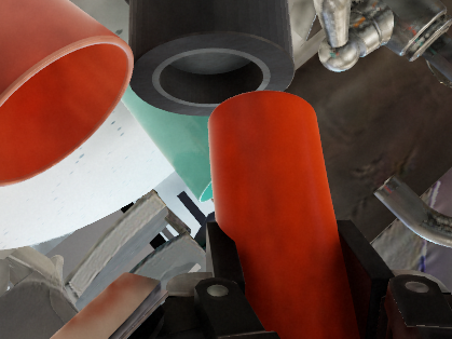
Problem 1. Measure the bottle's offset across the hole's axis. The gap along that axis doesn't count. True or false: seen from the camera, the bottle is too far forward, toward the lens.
True

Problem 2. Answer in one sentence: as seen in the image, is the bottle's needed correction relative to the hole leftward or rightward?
Its needed correction is leftward.

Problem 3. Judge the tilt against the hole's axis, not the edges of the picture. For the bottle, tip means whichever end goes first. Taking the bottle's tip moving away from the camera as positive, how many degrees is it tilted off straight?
8°

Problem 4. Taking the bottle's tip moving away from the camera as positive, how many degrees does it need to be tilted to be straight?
-8°
